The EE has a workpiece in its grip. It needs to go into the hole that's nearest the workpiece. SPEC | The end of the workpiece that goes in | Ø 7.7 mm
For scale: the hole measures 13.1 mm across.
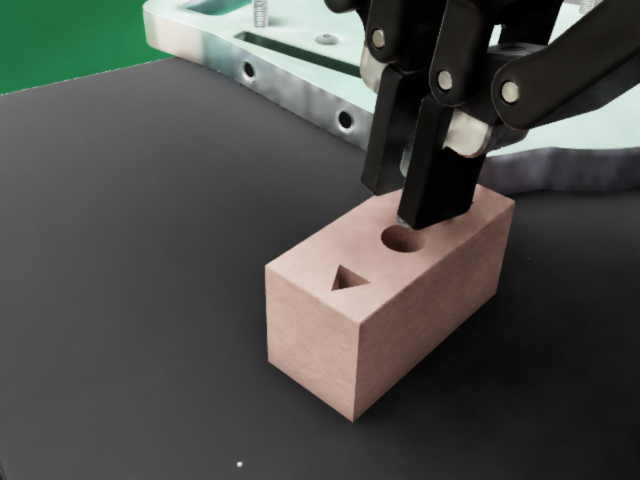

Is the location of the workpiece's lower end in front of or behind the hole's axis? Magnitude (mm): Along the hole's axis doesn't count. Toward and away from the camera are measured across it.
Behind, 8.1 mm
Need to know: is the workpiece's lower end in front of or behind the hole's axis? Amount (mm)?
Behind, 8.1 mm
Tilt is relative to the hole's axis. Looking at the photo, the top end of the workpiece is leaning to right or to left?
right
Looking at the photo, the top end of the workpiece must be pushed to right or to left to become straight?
left
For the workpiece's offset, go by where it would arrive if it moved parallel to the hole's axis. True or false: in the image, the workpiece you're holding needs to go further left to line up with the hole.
True
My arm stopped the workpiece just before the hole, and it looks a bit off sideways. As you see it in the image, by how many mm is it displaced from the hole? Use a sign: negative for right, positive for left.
-0.7 mm
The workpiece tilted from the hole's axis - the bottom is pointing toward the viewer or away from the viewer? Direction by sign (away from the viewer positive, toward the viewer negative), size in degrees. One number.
+1
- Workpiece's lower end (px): (408, 220)
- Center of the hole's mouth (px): (403, 238)
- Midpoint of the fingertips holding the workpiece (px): (412, 198)
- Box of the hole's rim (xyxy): [380, 224, 427, 252]
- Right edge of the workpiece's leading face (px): (421, 222)
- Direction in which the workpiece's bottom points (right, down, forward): [-0.14, 0.76, 0.63]
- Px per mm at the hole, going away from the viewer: 2.1
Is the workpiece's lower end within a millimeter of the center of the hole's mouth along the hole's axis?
Yes
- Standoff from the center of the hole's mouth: 0.7 mm
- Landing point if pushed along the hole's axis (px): (408, 222)
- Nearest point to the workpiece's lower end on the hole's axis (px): (404, 236)
